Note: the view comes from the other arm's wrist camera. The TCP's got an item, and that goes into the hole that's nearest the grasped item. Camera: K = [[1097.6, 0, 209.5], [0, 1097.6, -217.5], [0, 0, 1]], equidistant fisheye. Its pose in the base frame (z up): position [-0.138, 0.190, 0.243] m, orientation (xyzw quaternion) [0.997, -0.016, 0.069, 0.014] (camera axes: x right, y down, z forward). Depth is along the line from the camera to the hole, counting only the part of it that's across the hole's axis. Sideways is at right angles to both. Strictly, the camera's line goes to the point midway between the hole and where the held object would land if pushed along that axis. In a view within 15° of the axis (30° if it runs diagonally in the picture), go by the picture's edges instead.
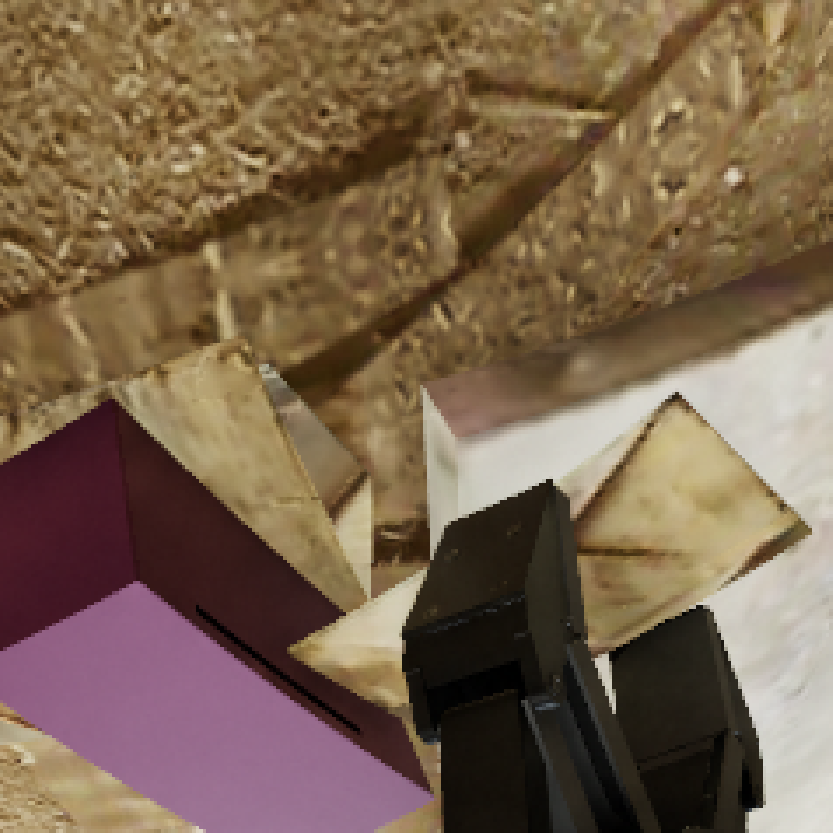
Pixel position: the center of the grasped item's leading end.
(362, 695)
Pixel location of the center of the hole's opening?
(285, 677)
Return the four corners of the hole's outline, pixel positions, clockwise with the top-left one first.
(194, 602), (360, 728), (364, 738), (197, 613)
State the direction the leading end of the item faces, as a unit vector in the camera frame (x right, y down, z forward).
[-0.77, 0.63, 0.10]
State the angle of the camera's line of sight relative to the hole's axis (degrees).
72
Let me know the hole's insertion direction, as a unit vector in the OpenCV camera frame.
[-0.81, 0.58, -0.10]
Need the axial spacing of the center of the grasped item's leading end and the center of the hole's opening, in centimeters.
0.4
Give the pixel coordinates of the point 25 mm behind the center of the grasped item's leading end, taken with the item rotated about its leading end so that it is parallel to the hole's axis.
(448, 644)
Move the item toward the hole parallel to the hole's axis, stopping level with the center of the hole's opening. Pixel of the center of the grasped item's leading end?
(349, 702)
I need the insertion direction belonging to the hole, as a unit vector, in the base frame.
[-0.83, -0.56, 0.00]
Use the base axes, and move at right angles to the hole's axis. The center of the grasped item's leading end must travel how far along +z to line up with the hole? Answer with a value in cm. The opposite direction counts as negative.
1.1
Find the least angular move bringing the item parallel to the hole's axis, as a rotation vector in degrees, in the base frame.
[-6, 9, -5]
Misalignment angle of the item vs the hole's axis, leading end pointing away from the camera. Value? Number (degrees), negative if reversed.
11
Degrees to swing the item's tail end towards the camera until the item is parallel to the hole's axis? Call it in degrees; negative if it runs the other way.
-11
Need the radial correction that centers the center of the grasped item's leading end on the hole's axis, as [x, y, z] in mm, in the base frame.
[-18.3, 27.3, 11.2]
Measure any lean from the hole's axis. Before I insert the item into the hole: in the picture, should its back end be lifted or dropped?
Lifted
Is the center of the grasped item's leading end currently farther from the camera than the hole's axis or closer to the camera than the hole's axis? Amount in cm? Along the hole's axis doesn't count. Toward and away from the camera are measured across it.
Hard to tell from this view: somewhere between 2.3 cm farther and 3.4 cm farther. A closer look or another angle would help.
